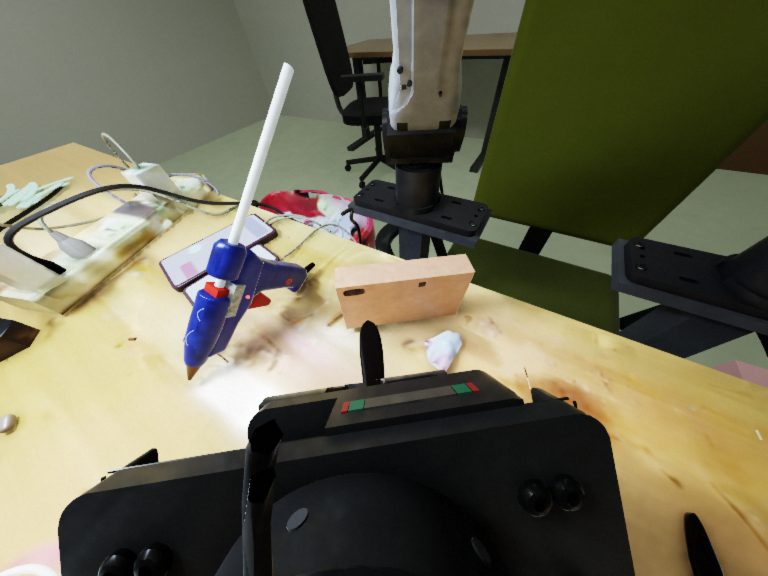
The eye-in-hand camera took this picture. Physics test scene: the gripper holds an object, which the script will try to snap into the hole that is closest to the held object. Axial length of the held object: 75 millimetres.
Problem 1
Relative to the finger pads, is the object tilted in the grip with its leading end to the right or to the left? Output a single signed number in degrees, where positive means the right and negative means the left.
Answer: 1

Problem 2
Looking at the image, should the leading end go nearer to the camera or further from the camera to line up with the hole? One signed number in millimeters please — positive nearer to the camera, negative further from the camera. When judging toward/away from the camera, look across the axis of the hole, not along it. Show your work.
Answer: Leading end at (368, 321), hole at (354, 292)
Gap along the axis ≈ 30.7 mm
Pushed straight in, it lands at (364, 289)
Its miss has a component of 1.5 px nearer to the camera
Scale that way ≈ 0.74 px/mm
Offset = 1.5 / 0.74 = 2.0 mm
Answer: -2.0

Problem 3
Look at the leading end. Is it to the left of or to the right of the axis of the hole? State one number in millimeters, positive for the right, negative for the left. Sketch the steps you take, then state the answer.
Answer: Leading end at (368, 321), hole at (354, 292)
Gap along the axis ≈ 30.7 mm
Pushed straight in, it lands at (364, 289)
Its miss has a component of 10.7 px to the right
Scale that way ≈ 1.2 px/mm
Offset = 10.7 / 1.2 = 8.9 mm
Answer: 8.9

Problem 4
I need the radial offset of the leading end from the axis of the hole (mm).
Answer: 9.2 mm
